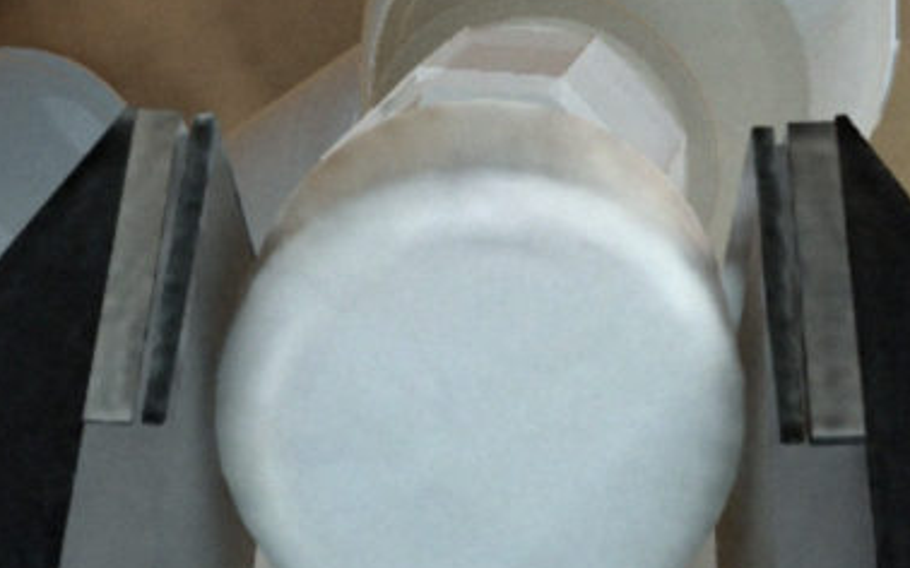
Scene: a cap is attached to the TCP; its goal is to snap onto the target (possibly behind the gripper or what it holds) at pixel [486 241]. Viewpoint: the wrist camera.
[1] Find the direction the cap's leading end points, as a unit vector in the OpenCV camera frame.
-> [0.03, -0.35, 0.94]
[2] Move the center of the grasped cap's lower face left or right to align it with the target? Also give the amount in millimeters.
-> 2.1 mm left
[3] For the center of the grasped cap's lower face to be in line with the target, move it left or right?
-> left
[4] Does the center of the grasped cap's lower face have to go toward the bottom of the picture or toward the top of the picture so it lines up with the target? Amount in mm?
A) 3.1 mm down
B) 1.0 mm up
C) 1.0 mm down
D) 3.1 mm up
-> D
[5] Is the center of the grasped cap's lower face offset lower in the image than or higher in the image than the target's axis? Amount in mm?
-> 3.1 mm lower
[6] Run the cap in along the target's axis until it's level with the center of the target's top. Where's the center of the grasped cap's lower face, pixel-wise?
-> (515,283)
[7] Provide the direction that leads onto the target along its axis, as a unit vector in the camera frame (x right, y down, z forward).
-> [0.23, -0.36, 0.90]
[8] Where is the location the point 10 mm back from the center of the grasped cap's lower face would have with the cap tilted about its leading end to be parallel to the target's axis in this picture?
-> (450,387)
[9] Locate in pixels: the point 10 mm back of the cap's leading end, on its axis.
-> (481,386)
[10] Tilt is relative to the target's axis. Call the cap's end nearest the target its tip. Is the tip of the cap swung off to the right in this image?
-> No.
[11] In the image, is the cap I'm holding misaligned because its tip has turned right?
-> No
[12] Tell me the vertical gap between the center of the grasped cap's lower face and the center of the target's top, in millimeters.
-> 8.9
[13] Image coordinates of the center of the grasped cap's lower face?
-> (487,328)
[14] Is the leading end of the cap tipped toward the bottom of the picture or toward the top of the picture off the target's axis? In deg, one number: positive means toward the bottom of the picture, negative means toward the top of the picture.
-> 1.2
